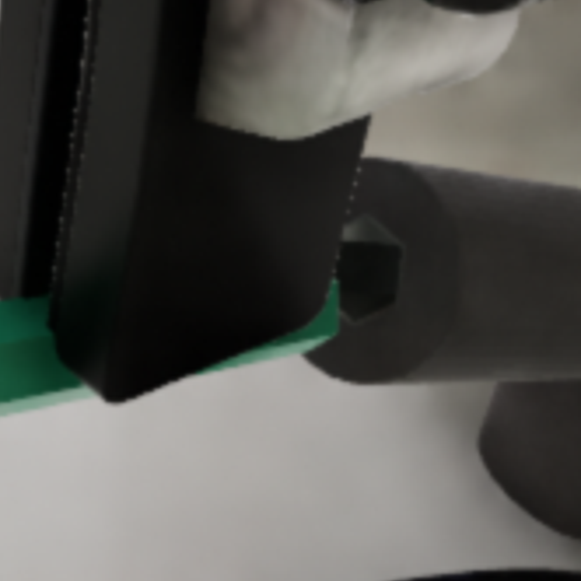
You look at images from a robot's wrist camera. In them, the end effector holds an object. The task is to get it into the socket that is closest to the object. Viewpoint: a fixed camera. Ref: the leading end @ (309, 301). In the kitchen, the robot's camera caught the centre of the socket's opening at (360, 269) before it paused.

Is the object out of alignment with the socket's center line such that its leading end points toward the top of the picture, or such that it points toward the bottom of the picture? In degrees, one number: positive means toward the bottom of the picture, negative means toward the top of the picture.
-9.4
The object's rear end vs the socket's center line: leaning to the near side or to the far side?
Far side
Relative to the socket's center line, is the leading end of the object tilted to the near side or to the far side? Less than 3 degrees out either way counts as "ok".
Near side
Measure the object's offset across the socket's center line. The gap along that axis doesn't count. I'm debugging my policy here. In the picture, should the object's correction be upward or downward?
Upward
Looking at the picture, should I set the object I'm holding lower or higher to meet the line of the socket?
higher
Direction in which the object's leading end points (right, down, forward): [0.78, -0.08, 0.62]
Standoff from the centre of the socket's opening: 8.1 mm
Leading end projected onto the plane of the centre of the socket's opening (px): (363, 303)
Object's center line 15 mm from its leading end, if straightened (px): (195, 297)
